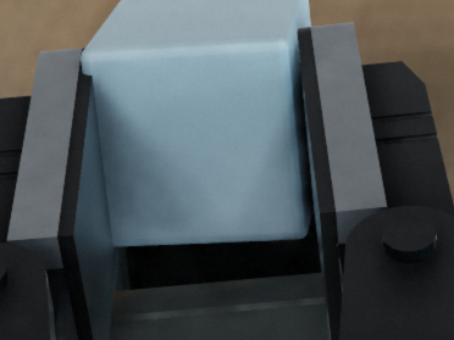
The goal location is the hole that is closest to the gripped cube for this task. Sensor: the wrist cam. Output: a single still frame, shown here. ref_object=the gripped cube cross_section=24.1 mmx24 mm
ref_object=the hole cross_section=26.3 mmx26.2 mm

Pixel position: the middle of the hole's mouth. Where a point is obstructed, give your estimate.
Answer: (220, 238)
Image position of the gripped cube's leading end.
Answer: (218, 206)
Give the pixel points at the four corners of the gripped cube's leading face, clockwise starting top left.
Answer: (140, 175), (324, 166), (308, 242), (102, 250)
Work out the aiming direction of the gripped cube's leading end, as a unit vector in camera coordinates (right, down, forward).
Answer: [0.10, 0.96, 0.25]
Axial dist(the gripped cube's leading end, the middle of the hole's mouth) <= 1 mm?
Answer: no
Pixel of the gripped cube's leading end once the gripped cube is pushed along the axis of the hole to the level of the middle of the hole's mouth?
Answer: (223, 248)
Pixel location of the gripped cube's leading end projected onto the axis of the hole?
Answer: (215, 197)
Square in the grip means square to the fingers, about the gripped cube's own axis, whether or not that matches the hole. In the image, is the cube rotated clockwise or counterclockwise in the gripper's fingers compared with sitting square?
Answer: clockwise
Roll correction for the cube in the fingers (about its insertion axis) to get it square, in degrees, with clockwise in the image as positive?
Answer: -7°
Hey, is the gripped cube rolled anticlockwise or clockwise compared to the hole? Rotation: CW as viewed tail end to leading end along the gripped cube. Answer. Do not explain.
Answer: clockwise
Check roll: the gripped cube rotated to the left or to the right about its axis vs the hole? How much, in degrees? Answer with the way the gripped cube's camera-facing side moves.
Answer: left, 8°
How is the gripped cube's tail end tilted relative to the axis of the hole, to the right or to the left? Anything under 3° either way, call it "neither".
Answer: neither
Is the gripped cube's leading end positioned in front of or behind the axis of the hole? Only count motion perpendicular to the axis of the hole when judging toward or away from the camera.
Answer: in front
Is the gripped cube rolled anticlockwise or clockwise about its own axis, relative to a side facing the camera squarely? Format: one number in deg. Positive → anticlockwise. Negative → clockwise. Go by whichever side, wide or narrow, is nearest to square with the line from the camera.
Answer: -10
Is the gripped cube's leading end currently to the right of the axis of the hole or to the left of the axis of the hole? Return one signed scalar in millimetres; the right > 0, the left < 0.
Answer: 0.3
